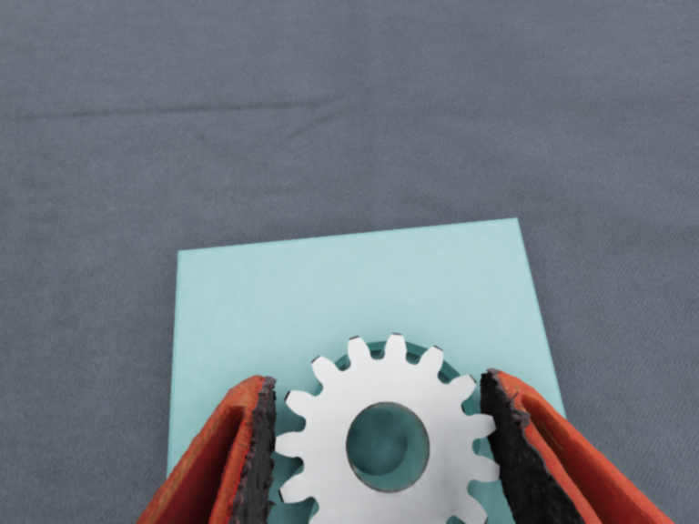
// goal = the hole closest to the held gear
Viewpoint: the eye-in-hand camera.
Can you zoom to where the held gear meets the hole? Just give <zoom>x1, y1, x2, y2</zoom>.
<zoom>250, 174, 600, 524</zoom>
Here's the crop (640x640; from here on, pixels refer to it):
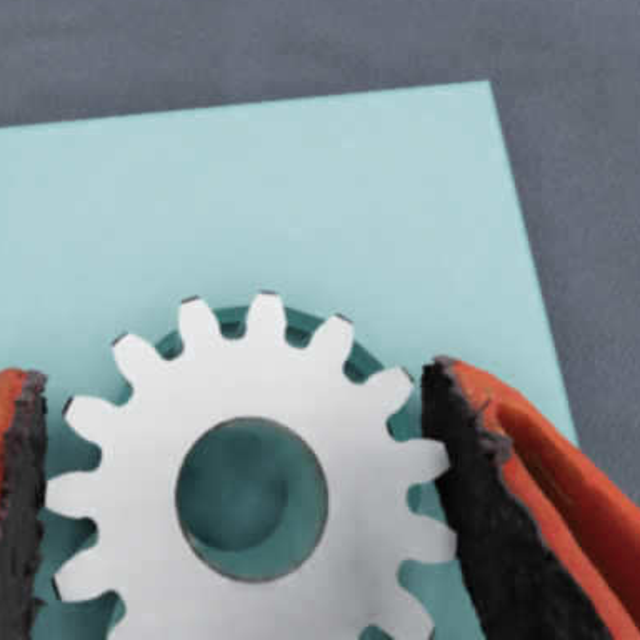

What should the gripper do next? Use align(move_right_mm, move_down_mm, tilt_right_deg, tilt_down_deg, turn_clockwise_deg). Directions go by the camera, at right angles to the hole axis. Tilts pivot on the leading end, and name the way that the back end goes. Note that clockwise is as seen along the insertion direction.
align(4.4, -3.4, -4, 1, 0)
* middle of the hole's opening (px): (261, 460)
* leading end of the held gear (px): (230, 488)
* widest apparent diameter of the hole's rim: 336 px
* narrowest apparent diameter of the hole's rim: 312 px
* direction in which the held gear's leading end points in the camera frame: [-0.03, 0.35, 0.94]

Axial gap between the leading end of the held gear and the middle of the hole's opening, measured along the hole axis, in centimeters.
Can't tell exactly when looking along the axis: probably 0.00 to 0.70 cm. A look from the side would help.
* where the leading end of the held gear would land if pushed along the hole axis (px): (230, 487)
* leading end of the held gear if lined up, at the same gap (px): (263, 460)
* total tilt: 3.9 degrees
